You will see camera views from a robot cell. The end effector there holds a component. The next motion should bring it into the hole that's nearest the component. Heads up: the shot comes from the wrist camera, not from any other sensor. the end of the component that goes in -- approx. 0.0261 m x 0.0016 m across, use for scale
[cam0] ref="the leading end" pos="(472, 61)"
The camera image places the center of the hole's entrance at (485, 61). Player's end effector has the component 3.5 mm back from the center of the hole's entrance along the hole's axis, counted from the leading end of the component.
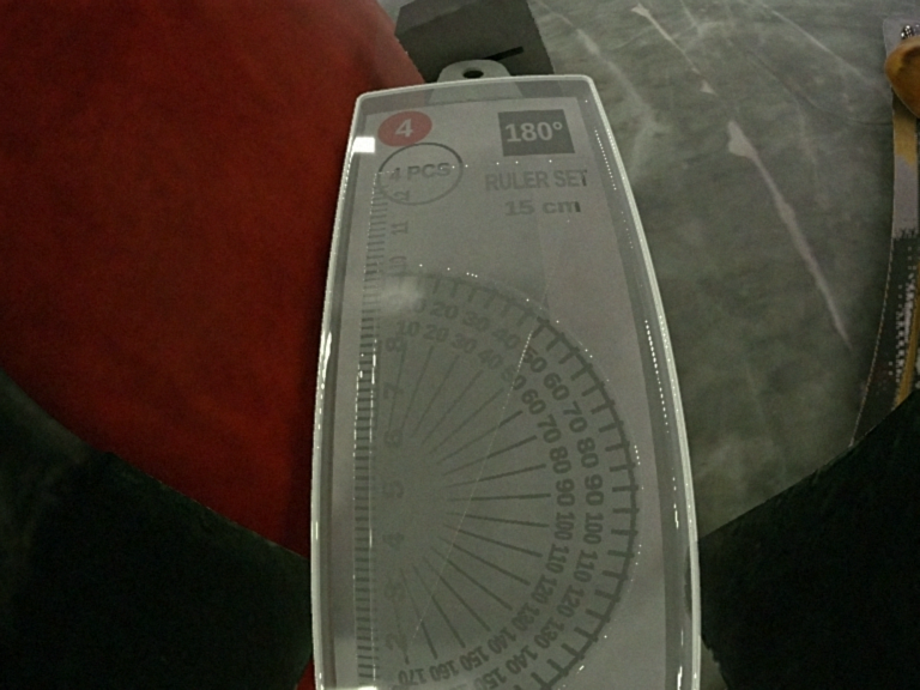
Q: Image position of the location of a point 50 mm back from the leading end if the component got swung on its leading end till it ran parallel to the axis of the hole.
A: (478, 158)
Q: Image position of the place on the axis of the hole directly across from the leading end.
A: (485, 66)
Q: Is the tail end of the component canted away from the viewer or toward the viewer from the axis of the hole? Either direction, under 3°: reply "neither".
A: neither
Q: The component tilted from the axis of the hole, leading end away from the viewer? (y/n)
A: no
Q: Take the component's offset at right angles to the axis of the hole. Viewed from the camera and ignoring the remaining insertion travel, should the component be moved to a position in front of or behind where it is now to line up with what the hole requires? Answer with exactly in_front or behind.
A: behind
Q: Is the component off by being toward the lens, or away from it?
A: Toward the lens, 2.2 mm.
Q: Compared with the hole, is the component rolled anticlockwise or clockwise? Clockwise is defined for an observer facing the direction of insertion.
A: clockwise
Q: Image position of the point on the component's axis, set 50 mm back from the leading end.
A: (479, 163)
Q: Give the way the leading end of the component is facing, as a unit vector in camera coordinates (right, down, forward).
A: [-0.02, -0.93, 0.38]
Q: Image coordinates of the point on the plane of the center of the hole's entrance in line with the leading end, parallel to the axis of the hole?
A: (472, 56)
